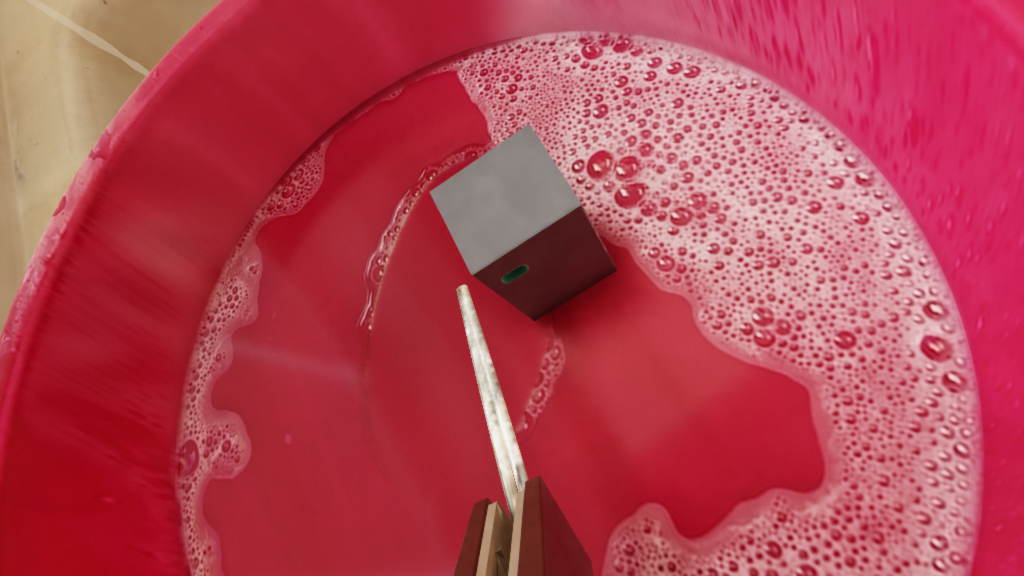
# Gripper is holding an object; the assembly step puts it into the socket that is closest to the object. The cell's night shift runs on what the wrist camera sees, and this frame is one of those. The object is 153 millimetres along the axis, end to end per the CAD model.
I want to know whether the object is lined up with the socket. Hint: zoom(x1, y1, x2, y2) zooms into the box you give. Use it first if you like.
zoom(330, 200, 600, 470)
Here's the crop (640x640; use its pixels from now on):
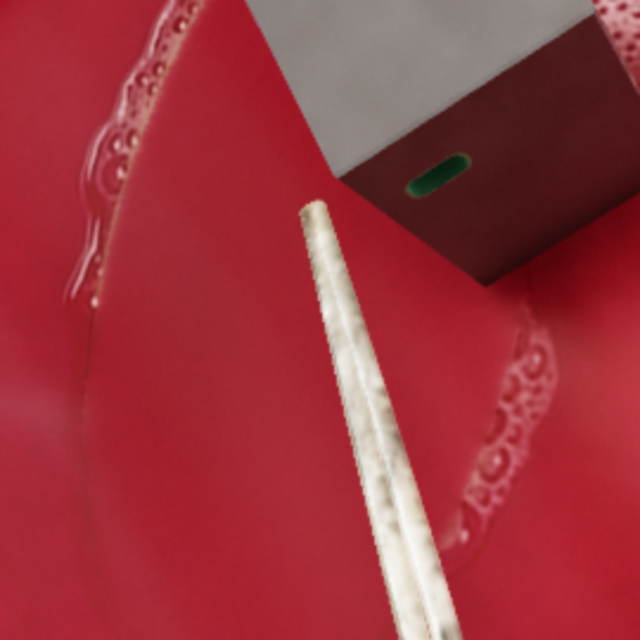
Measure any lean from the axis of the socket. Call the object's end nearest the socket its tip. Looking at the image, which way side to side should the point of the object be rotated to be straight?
Left
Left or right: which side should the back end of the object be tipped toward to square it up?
Right
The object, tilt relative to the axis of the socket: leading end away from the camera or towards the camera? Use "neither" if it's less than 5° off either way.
Away
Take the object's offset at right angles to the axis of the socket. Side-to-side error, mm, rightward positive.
-15 mm
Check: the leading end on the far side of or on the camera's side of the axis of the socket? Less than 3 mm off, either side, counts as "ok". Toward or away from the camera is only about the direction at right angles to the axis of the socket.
Camera's side
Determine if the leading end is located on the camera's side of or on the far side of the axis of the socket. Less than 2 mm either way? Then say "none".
Camera's side
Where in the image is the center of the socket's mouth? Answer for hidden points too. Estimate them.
(438,175)
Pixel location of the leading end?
(311,205)
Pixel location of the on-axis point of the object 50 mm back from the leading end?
(428,628)
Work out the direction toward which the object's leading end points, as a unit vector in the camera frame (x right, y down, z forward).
[-0.27, -0.78, 0.56]
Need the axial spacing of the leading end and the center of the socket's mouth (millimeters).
3 mm
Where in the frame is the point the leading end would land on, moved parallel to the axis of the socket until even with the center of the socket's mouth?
(302,186)
